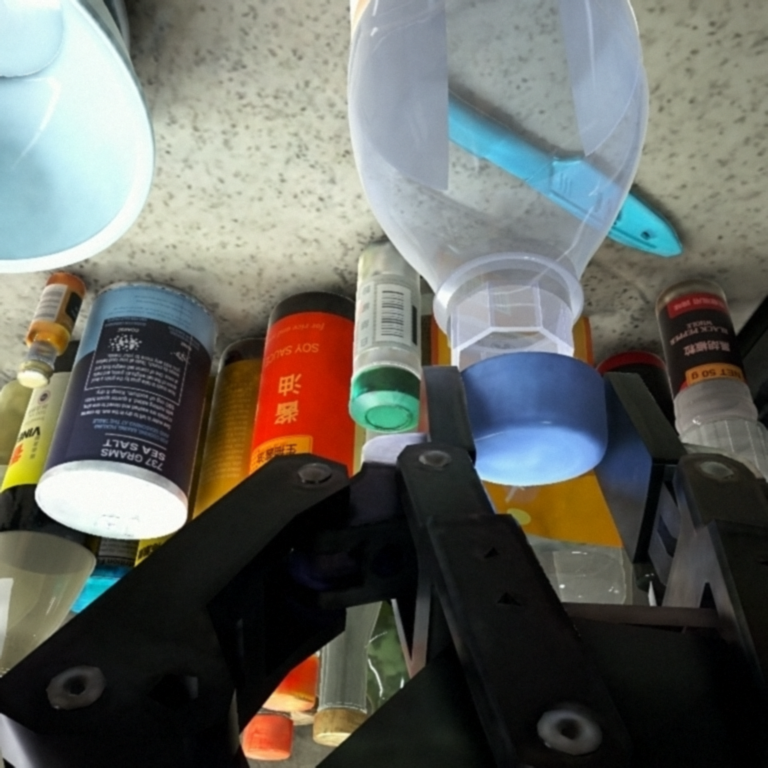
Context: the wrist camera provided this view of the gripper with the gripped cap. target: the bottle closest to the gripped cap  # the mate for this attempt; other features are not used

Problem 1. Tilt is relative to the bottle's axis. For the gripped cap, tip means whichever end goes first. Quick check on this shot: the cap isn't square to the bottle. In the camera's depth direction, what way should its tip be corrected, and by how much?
Away from the camera, 5°
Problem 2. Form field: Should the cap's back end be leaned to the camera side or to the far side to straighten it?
The back end should be leaned 5° to the camera side.
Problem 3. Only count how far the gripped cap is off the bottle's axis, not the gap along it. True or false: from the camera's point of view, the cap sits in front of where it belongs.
False
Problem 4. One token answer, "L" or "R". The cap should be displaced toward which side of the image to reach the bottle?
L
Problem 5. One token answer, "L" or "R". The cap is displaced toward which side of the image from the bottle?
R
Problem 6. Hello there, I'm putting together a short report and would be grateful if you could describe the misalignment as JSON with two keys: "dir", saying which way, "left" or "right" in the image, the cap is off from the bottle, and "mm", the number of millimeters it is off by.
{"dir": "right", "mm": 2.4}
